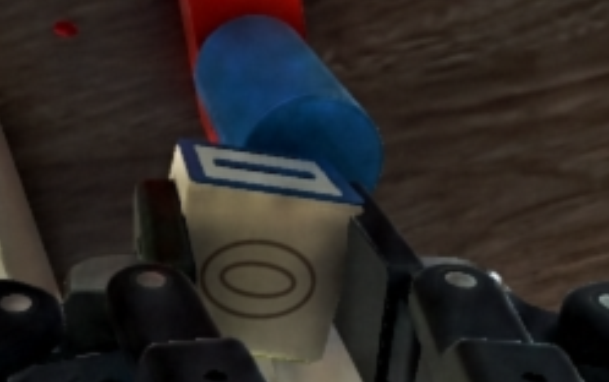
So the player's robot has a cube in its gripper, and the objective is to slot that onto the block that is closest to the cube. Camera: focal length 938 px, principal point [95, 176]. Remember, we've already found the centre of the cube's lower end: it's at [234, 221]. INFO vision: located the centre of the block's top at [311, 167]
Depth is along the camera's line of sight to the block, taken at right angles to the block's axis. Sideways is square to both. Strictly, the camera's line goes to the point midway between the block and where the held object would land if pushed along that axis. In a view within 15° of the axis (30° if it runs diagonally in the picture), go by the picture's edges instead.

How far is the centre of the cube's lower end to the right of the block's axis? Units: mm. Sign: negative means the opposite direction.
-18.1

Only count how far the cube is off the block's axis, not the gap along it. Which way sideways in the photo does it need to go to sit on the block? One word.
right

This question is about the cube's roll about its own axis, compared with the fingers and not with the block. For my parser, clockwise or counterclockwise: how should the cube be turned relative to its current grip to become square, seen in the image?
counterclockwise

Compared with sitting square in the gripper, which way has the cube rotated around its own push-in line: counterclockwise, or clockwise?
It has rotated clockwise, by 9 degrees.

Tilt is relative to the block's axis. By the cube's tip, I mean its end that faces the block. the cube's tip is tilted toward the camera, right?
no

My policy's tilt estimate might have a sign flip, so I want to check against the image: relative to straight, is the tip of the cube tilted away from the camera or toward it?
The tip is tilted away from the camera.
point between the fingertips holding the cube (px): [242, 227]
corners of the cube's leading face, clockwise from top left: [177, 133], [326, 158], [288, 303], [146, 280]
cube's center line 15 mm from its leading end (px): [247, 249]
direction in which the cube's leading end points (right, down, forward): [-0.02, -0.30, 0.95]
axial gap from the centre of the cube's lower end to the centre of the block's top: 4.4 mm
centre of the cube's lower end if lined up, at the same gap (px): [317, 176]
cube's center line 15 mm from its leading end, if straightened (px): [249, 259]
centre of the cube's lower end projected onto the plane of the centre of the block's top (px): [230, 210]
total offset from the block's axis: 18.1 mm
